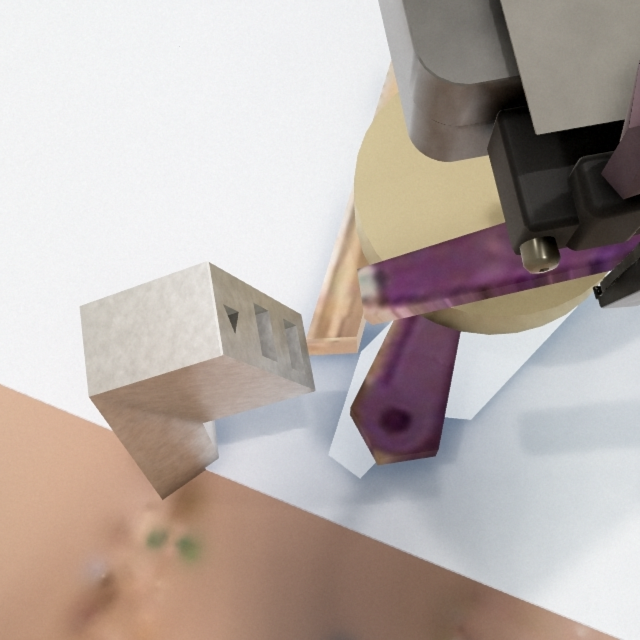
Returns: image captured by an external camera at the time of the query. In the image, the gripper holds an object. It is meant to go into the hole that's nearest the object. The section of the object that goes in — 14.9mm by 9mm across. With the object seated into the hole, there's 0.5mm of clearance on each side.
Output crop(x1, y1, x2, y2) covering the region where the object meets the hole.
crop(170, 70, 550, 450)
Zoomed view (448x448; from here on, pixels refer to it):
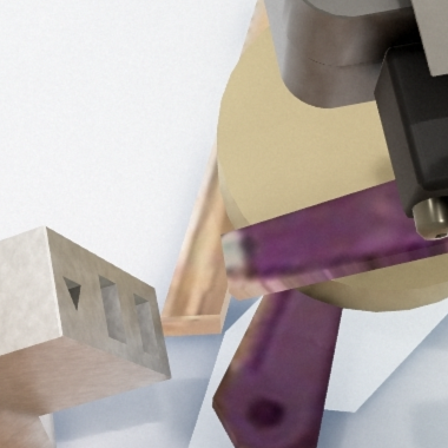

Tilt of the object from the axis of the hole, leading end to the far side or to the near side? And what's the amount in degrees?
5° to the near side

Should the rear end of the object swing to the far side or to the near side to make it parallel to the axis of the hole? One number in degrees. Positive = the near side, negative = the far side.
+5

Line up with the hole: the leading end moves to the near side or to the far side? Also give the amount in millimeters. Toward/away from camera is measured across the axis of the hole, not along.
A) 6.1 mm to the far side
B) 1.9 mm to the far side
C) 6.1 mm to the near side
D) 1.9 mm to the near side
B

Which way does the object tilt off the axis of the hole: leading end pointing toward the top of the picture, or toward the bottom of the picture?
Up

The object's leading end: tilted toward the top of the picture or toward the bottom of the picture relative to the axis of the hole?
Up
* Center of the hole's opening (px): (112, 309)
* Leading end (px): (228, 268)
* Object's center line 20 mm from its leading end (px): (313, 245)
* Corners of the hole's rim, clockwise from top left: (98, 274), (116, 283), (127, 344), (108, 337)
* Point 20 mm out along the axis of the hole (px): (188, 285)
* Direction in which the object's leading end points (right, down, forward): [-0.94, 0.25, 0.24]
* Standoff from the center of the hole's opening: 30.9 mm
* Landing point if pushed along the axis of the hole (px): (108, 306)
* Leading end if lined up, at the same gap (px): (231, 272)
